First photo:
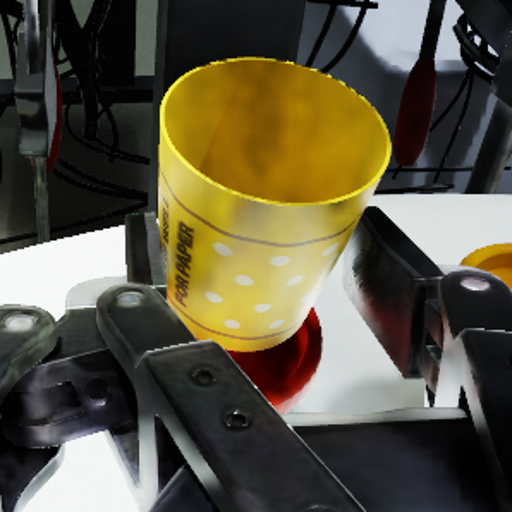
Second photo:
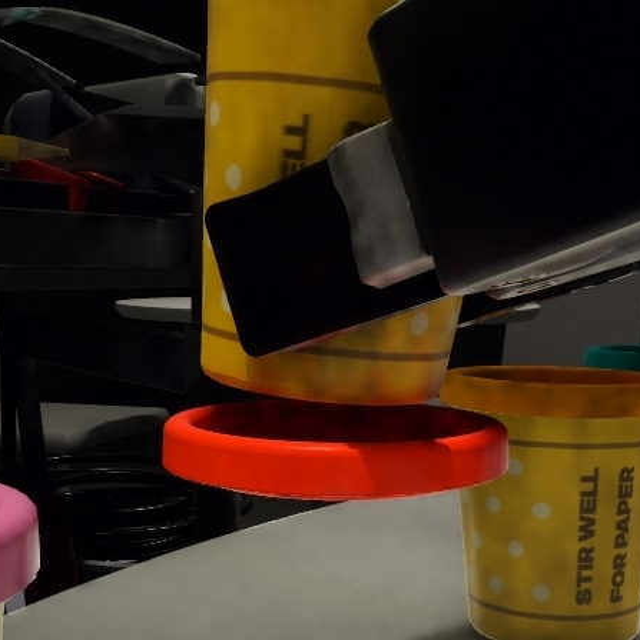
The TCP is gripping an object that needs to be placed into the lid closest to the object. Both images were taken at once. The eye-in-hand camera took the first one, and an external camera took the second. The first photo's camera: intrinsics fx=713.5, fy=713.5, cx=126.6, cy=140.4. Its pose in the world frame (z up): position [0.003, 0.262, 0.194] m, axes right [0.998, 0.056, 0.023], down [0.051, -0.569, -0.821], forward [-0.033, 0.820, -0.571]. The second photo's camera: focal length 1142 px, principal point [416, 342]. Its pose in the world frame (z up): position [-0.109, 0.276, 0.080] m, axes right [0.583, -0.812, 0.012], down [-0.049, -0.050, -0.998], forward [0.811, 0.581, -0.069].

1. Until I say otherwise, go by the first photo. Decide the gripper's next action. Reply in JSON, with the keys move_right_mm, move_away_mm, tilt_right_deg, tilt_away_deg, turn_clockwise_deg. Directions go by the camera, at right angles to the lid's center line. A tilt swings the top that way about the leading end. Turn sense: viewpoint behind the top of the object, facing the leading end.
{"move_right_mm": -2.1, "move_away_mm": -6.6, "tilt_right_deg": -3, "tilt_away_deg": 6, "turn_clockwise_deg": 0}
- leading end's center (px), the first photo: [232, 290]
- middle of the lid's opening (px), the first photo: [219, 320]
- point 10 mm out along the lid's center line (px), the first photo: [223, 292]
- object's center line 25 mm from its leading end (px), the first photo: [249, 223]
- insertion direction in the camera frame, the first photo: [-0.02, 0.82, 0.57]
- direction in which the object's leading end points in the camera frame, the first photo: [-0.06, 0.75, 0.66]
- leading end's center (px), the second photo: [321, 385]
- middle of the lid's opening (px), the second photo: [338, 420]
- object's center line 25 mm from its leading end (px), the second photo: [340, 225]
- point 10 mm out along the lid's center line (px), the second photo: [338, 354]
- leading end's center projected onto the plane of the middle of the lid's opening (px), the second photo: [320, 414]
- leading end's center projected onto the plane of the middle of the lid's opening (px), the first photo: [230, 302]
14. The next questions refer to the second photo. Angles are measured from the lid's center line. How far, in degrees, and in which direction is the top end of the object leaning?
6.4° to the right
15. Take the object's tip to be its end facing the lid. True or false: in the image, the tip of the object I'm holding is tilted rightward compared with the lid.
False
